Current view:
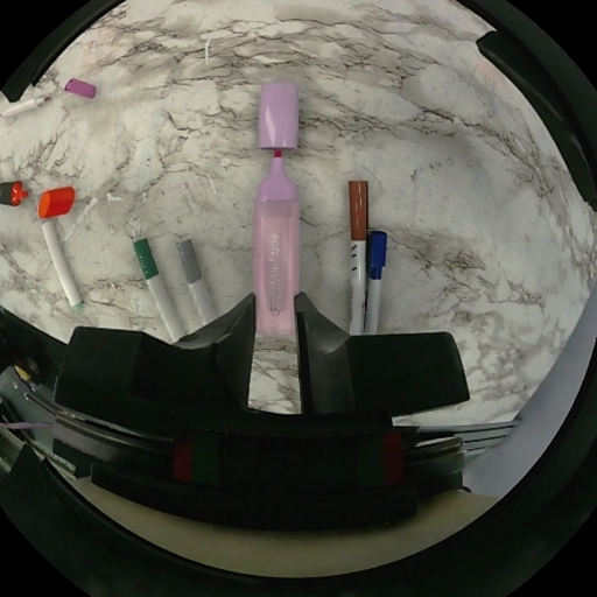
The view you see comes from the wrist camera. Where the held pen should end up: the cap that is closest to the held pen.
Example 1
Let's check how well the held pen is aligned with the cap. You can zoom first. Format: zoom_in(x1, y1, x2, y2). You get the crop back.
zoom_in(240, 110, 360, 230)
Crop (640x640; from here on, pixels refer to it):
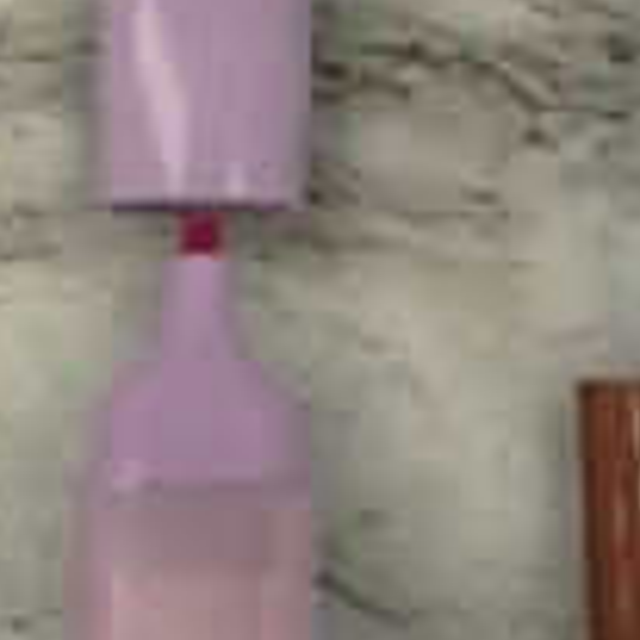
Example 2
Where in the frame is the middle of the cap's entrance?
(201, 207)
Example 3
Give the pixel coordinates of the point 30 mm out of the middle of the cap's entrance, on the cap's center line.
(196, 453)
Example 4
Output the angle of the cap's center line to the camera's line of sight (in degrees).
83 degrees
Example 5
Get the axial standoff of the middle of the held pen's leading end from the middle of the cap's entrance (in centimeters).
0.25 cm
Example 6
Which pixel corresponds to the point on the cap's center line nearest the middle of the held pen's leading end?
(200, 228)
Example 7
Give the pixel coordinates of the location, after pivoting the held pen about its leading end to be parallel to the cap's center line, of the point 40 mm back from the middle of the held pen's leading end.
(196, 572)
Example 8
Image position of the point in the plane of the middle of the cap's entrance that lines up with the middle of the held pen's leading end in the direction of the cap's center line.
(202, 192)
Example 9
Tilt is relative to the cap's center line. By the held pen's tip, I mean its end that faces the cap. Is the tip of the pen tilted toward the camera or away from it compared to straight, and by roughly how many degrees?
Away from the camera, 13°
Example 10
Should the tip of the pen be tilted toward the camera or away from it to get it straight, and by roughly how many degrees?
Toward the camera, 13°
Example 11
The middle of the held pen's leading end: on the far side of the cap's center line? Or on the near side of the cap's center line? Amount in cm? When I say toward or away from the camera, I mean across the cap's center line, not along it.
Can't tell exactly from this view: somewhere between 3.00 cm to the near side and 0.40 cm to the near side. A closer look or another angle would help.
